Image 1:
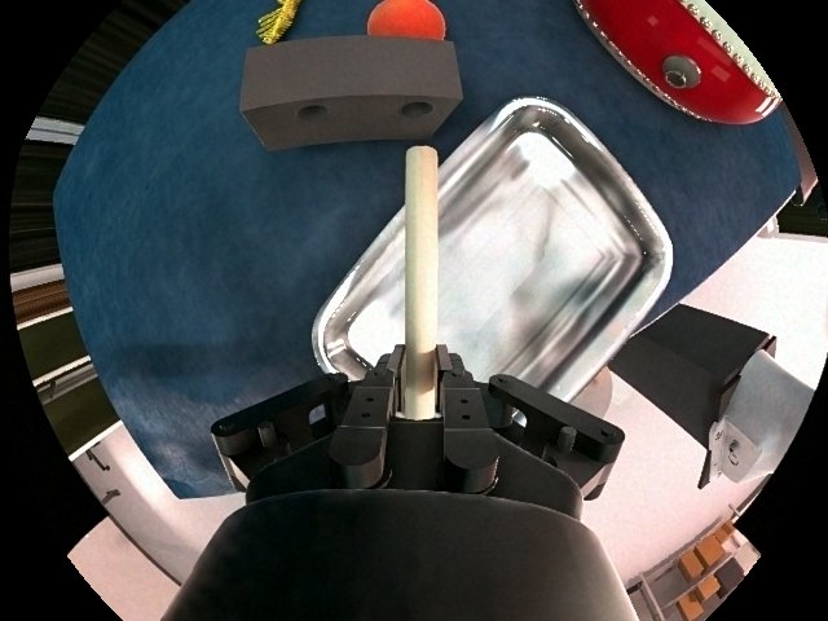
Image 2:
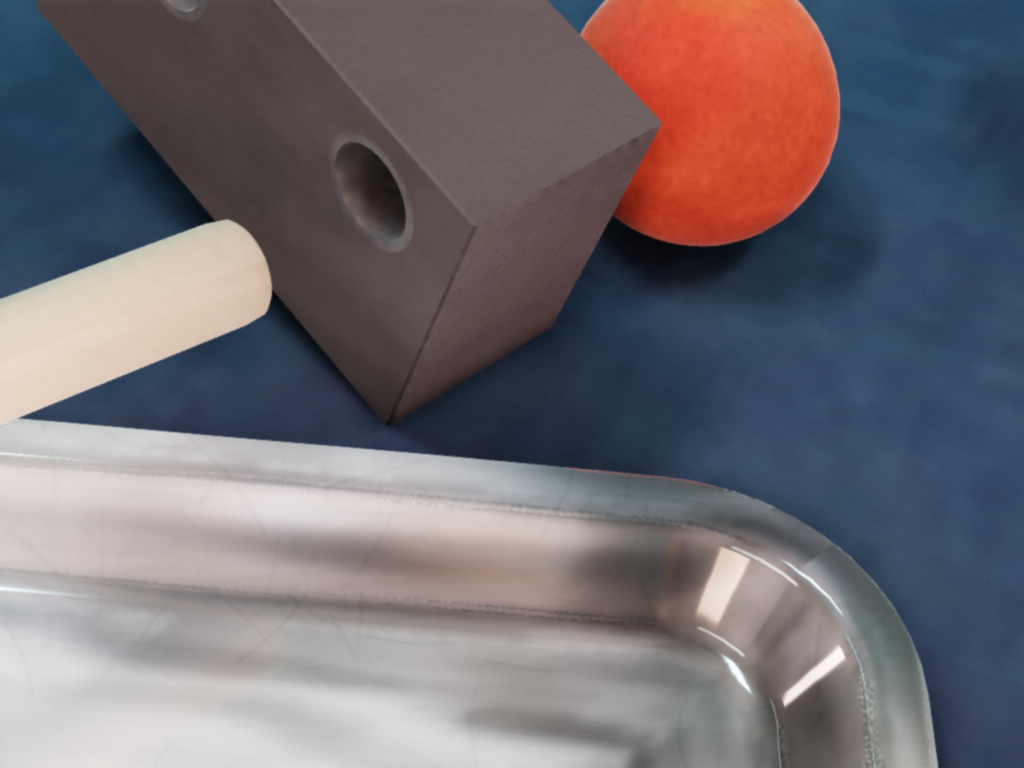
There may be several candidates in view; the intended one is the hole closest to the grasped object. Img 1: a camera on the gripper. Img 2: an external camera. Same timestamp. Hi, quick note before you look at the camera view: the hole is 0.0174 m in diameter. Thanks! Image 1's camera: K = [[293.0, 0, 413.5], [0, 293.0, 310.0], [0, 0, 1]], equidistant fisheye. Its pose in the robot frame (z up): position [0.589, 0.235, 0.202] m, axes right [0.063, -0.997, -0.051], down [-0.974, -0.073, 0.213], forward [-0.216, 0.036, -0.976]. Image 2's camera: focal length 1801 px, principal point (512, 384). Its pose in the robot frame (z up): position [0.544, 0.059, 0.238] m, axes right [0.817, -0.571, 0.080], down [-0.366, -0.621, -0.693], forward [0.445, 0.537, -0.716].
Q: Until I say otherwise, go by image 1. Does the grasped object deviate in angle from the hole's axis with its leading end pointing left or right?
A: right

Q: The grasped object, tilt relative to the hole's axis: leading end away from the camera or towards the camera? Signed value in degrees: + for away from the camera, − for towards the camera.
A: 3

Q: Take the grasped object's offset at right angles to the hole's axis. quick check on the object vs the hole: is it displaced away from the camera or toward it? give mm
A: away from the camera, 1.9 mm
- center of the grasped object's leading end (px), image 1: (421, 148)
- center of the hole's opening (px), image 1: (417, 109)
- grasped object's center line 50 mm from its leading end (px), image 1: (421, 240)
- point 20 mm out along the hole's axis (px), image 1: (420, 141)
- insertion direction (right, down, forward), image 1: [-0.09, -0.97, -0.21]
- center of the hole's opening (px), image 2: (369, 192)
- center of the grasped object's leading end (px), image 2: (252, 264)
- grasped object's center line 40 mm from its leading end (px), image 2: (14, 356)
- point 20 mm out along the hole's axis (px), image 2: (271, 244)
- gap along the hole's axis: 23.8 mm
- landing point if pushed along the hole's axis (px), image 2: (370, 202)
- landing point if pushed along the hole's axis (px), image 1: (417, 110)

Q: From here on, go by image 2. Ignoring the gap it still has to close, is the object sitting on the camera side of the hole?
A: No
